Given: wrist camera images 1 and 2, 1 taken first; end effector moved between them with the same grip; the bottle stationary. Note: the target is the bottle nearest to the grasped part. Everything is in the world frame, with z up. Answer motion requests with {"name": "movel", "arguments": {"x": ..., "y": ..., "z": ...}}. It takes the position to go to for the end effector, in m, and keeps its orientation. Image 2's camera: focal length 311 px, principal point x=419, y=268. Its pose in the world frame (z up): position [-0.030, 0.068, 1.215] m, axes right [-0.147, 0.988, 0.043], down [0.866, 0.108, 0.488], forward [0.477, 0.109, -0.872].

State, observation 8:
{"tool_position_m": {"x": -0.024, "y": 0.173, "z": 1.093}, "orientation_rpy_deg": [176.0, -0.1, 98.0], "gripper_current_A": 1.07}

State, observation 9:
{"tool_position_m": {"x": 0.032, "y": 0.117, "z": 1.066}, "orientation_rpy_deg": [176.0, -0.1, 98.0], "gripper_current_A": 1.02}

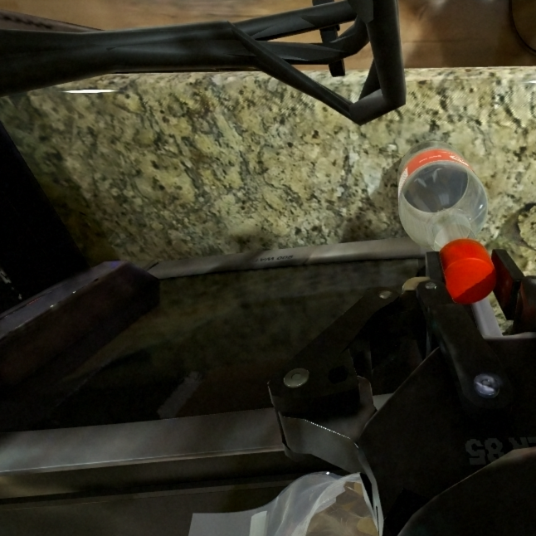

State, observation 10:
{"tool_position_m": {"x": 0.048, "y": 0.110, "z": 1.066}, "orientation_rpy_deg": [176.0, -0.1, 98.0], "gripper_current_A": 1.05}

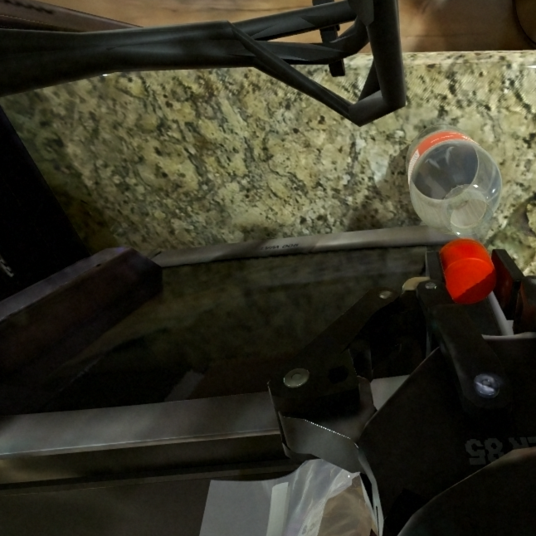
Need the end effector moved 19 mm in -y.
{"name": "movel", "arguments": {"x": 0.048, "y": 0.091, "z": 1.066}}
